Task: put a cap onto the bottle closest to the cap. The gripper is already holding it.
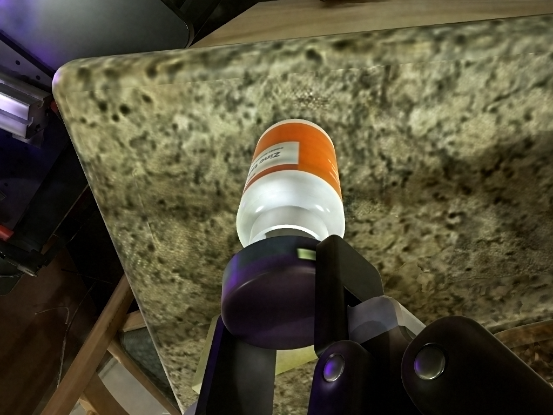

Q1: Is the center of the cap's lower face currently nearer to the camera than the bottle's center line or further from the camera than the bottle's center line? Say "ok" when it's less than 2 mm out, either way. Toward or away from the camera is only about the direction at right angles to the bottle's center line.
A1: Nearer

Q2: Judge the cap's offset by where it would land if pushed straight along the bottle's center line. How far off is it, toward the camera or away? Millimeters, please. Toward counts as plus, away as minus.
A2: +16 mm

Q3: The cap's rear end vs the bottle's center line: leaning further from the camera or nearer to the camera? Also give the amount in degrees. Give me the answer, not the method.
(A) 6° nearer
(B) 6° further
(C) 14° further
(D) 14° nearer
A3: B

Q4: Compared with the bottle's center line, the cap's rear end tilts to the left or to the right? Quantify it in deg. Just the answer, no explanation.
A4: Right, 8°

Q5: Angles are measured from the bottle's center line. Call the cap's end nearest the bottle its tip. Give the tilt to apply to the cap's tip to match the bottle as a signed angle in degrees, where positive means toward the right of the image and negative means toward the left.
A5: +8°
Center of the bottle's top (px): (287, 258)
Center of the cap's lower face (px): (284, 279)
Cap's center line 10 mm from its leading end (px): (287, 305)
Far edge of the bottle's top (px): (285, 289)
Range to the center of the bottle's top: 15.7 cm
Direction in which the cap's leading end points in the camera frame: [-0.07, -0.63, 0.78]
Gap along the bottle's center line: 30 mm
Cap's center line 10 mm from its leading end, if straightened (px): (282, 302)
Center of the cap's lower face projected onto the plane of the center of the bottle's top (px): (288, 226)
